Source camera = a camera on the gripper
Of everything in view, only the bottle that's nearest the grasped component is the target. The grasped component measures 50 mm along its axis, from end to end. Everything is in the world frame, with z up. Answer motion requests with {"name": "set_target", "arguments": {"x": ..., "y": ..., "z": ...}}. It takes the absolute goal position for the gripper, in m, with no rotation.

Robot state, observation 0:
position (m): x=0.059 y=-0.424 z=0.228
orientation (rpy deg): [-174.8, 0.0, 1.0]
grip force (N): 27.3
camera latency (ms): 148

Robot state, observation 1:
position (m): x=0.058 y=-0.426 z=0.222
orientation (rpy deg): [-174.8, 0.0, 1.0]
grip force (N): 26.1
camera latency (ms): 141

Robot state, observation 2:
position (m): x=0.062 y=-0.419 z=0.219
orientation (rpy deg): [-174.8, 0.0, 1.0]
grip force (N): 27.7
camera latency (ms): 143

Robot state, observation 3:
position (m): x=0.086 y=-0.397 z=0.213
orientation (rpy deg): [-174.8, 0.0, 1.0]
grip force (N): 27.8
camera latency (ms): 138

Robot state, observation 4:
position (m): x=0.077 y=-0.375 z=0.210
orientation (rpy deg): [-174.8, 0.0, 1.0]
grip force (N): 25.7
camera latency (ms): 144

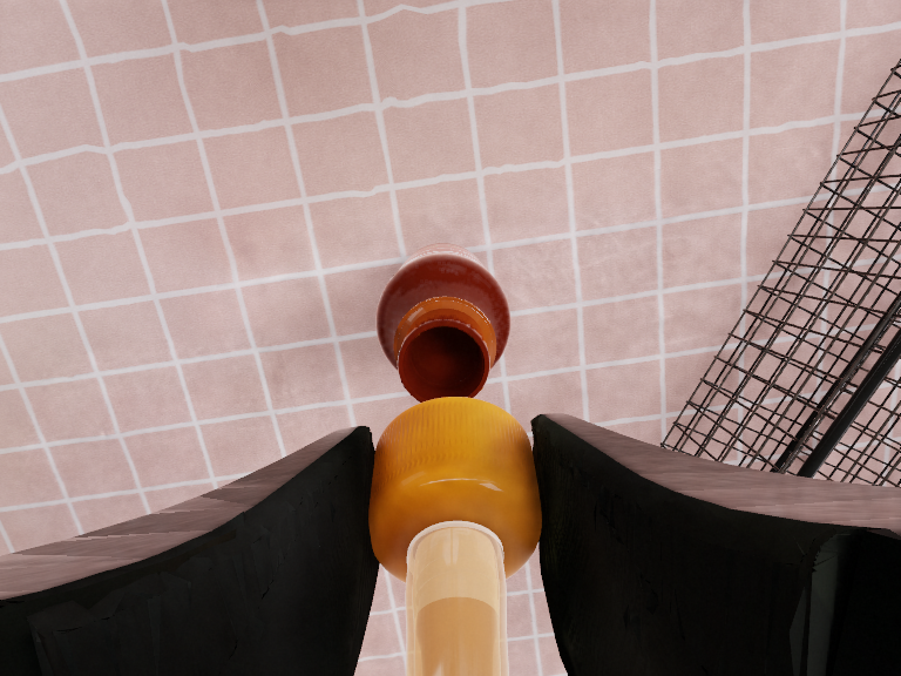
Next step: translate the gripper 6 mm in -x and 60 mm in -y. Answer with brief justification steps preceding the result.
Now at x=0.077 y=-0.375 z=0.210
Move by x=-0.006 y=-0.060 z=0.000
x: 0.077 - 0.006 = 0.071
y: -0.375 - 0.060 = -0.435
z: 0.210 + 0.000 = 0.210
Answer: {"name": "set_target", "arguments": {"x": 0.071, "y": -0.435, "z": 0.210}}

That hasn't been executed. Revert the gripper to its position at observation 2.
{"name": "set_target", "arguments": {"x": 0.062, "y": -0.419, "z": 0.219}}
